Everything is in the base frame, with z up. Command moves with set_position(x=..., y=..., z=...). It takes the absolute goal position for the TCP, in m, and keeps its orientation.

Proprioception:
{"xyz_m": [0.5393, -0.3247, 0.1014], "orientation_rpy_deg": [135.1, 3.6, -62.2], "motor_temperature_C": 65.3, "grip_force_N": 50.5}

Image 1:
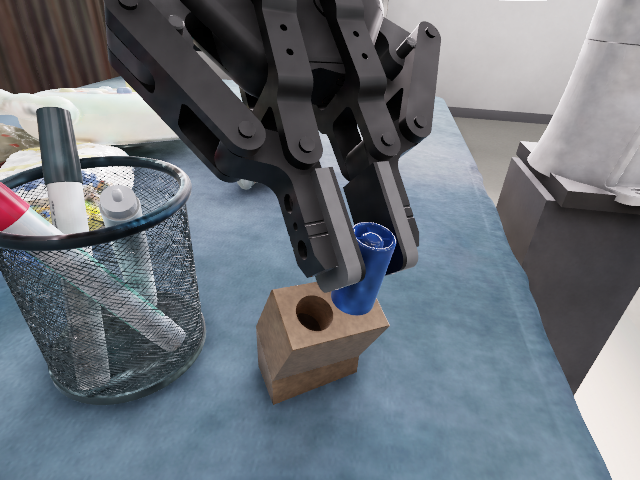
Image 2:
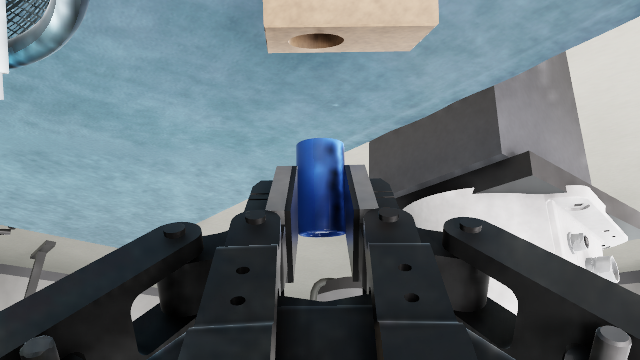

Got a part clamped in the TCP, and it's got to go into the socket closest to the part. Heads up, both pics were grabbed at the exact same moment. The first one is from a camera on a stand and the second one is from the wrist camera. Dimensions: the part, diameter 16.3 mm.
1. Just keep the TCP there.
set_position(x=0.5393, y=-0.3247, z=0.1014)
